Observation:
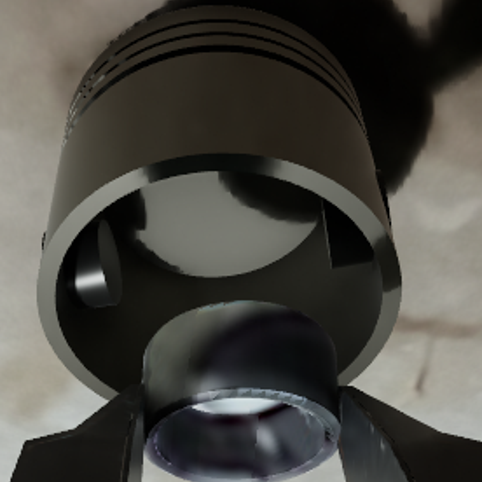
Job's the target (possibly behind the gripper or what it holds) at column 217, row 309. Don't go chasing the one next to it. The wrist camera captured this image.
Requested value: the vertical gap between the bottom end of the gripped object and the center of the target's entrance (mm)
14.1
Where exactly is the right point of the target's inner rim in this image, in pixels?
(382, 302)
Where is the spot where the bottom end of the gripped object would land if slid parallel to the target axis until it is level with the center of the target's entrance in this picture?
(235, 296)
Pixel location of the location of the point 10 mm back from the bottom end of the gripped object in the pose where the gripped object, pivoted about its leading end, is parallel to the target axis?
(241, 404)
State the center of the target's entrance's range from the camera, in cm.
15.3 cm
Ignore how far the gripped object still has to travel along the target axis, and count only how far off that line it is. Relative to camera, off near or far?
Near
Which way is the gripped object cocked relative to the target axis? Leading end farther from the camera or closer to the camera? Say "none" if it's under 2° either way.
Closer
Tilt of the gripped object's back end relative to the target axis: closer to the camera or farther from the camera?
Farther
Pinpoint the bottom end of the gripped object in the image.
(238, 356)
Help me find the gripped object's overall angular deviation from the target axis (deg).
11
